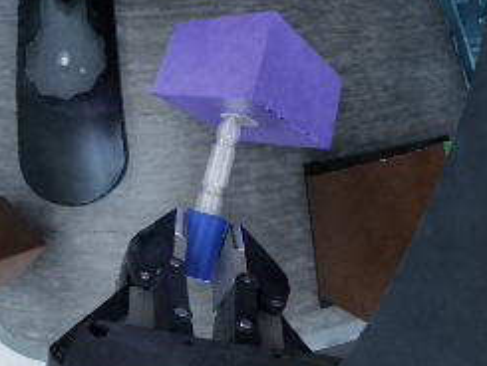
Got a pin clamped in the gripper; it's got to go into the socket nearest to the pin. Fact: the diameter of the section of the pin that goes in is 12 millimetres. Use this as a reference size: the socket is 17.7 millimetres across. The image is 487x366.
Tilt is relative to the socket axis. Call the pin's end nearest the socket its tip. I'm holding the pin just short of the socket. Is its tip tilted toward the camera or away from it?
Away from the camera.
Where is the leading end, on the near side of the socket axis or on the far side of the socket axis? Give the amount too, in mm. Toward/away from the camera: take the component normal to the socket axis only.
Can't tell exactly from this view: somewhere between 18.0 mm to the near side and 3.0 mm to the far side. I'd look again from closer, or from another side.
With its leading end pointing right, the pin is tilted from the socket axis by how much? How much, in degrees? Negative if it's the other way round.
-1
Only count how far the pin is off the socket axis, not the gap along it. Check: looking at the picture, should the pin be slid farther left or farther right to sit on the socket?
Farther right
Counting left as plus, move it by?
-3.8 mm
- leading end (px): [232, 117]
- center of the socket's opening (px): [239, 119]
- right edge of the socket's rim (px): [254, 124]
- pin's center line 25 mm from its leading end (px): [220, 161]
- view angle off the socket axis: 77°
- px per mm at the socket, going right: 1.8
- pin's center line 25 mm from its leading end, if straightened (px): [219, 162]
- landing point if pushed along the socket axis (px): [232, 115]
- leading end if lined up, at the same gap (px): [238, 121]
